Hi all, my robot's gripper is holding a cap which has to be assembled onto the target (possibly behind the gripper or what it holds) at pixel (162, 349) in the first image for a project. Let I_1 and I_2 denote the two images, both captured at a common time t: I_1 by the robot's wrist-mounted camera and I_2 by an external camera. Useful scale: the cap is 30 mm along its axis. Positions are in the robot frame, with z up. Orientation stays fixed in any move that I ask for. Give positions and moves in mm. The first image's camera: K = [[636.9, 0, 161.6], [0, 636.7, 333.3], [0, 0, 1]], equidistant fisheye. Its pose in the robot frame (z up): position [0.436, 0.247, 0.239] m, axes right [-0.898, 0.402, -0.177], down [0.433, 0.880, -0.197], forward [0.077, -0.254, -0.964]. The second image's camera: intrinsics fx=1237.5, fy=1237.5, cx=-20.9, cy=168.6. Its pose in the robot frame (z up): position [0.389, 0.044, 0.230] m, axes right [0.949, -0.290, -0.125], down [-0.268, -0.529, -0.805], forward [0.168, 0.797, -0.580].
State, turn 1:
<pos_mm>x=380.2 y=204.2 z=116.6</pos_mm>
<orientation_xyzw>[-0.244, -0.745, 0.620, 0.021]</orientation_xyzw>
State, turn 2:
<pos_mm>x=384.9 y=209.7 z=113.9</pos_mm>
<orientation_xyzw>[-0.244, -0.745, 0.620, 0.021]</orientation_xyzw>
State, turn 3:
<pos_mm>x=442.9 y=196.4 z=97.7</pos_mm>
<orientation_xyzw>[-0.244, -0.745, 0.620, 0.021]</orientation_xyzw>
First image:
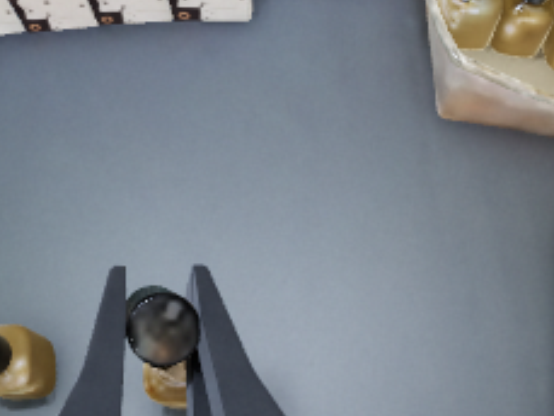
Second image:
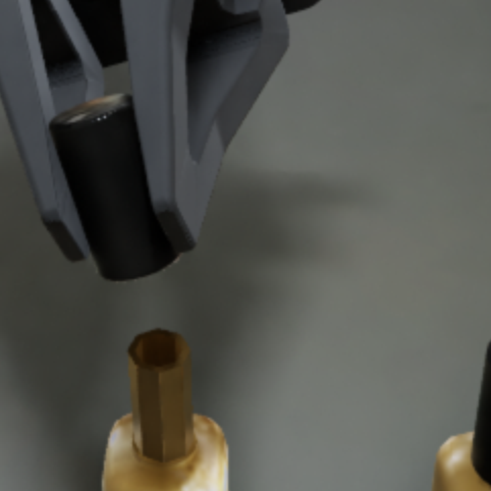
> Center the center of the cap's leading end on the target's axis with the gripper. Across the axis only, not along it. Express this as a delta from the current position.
x=3.5 y=2.9 z=0.0
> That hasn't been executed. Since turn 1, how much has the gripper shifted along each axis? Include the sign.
x=62.7 y=-7.8 z=-18.9
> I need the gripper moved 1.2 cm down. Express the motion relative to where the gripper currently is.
x=0.0 y=0.0 z=-12.0
